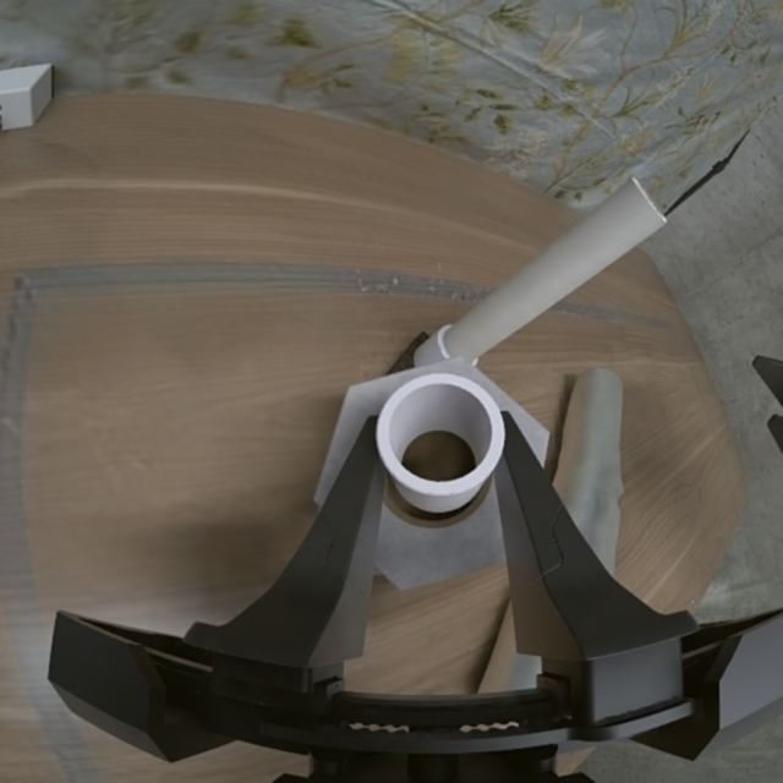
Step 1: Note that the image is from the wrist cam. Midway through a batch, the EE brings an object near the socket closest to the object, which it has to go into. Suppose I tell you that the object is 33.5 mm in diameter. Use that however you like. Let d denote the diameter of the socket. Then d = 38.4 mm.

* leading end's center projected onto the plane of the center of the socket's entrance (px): (438, 466)
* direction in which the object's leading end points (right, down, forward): [0.10, 0.40, 0.91]
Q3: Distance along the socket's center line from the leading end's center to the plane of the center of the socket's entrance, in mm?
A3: Unclear from nearly end-on: about 0 to 11 mm. A side view would settle it.
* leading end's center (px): (438, 465)
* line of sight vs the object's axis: 13 degrees
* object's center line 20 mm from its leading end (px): (439, 451)
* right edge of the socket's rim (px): (485, 466)
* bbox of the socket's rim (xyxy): [380, 417, 485, 520]
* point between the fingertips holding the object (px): (433, 421)
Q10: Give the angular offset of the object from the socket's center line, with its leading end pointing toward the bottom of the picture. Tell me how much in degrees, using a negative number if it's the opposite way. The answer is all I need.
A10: 4
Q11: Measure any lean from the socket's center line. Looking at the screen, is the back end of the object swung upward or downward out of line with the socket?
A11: upward
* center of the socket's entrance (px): (433, 468)
